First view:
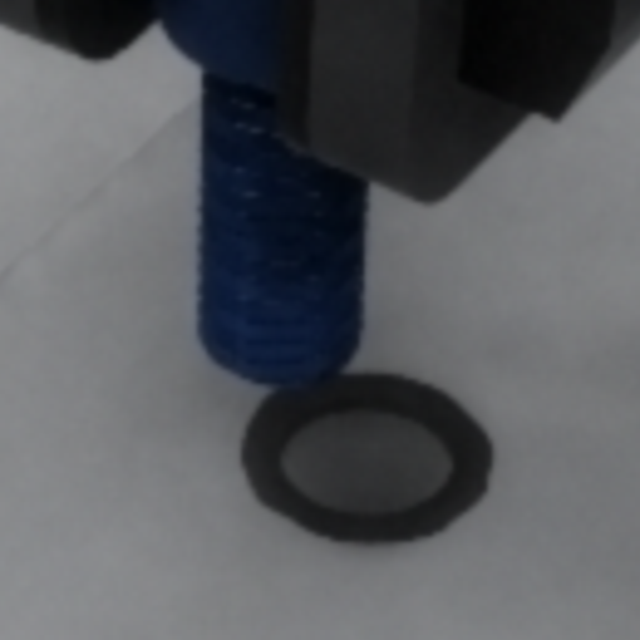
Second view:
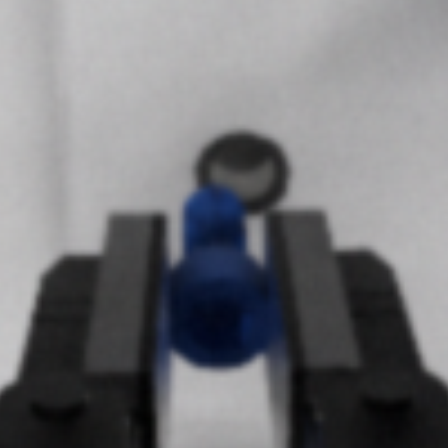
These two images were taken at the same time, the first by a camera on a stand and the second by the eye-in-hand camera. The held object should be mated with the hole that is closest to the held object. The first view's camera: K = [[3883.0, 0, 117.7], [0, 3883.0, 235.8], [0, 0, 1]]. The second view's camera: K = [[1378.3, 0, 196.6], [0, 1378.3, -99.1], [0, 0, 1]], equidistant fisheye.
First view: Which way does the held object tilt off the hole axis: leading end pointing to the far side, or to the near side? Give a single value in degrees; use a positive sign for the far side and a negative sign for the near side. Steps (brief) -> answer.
Leading end at (279, 338)
10 mm back along its center line: (283, 182)
If it were straight, that would be at (283, 180)
The difference has a component of 1.9 px to the near side
At about 13.0 px/mm, that's 1.9 / 13.0 = 0.1 mm
Its tail end leans asin(0.1 / 10) = 1° that way, so its leading end points to the far side
Final answer: 1

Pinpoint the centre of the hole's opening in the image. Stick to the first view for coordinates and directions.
(366, 454)

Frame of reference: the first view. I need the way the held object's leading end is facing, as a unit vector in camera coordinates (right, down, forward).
[0.01, 0.76, 0.65]

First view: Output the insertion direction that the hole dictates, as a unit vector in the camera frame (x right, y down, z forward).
[0.01, 0.77, 0.63]

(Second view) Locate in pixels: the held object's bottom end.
(213, 212)

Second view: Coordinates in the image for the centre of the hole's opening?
(242, 174)

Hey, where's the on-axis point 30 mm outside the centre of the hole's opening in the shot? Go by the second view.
(248, 282)

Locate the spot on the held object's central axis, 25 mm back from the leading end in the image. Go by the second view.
(216, 310)

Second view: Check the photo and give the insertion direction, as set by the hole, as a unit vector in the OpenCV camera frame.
[0.01, -0.23, 0.97]

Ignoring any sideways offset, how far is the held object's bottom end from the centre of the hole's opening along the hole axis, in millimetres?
7.4 mm

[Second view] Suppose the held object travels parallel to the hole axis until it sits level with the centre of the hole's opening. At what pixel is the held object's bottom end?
(213, 188)

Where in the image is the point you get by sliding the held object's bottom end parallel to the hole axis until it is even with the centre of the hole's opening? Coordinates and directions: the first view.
(277, 448)

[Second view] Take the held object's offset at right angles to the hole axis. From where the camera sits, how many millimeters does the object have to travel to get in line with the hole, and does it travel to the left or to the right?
4.0 mm, to the right

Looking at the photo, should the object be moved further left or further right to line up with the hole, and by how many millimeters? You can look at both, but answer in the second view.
Further right, 4.0 mm
